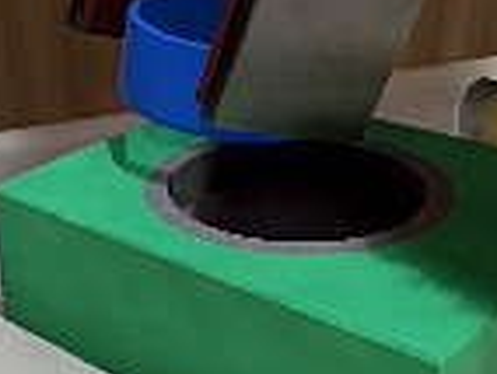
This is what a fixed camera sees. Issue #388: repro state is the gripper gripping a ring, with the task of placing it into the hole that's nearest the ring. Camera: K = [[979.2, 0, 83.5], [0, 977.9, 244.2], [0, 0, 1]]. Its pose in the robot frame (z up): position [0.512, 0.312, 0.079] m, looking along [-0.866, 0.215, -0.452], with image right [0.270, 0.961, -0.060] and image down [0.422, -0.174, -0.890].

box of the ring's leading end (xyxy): [118, 59, 340, 142]

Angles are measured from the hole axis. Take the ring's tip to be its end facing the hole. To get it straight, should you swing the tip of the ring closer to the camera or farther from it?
closer
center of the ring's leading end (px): x=228, y=97

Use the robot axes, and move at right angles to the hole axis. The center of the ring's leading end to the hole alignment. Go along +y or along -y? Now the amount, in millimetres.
+y, 2.9 mm

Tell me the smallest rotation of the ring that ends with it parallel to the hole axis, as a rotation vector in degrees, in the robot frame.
[5, -5, 0]
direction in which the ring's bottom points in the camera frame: [-0.05, 0.87, 0.50]

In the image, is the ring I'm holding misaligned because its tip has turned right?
No

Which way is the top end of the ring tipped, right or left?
It's tipped right.

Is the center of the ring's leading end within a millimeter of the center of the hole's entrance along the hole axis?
no

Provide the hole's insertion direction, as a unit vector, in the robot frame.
[0.00, 0.00, -1.00]

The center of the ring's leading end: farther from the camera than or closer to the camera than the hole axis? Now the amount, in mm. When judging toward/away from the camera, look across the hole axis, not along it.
farther, 13.6 mm

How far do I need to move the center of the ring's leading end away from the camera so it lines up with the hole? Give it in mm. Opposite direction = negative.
-13.6

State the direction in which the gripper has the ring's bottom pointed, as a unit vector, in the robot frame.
[-0.08, -0.09, -0.99]
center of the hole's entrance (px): x=294, y=184
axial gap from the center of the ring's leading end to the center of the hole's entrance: 8.2 mm
